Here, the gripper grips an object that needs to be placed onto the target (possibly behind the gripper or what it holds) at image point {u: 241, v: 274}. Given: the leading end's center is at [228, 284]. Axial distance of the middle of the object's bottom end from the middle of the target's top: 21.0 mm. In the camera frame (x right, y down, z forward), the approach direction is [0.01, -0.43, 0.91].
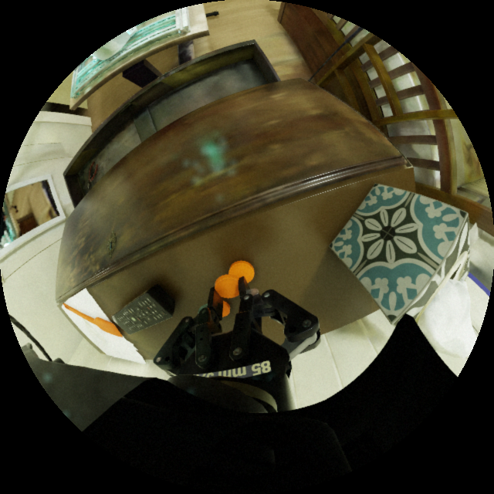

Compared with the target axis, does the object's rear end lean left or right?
right

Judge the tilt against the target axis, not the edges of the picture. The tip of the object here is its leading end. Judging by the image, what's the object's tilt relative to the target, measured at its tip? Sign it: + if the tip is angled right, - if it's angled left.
-8°

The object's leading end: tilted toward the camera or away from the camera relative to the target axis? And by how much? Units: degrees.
toward, 4°

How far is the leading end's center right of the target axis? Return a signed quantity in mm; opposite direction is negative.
-13.6

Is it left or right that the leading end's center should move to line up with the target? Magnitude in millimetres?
right, 13.6 mm

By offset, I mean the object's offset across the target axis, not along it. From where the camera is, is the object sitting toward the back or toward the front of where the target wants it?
back

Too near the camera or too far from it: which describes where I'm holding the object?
Too far from it.
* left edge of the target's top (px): [228, 272]
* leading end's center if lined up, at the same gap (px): [240, 284]
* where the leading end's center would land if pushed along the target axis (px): [230, 274]
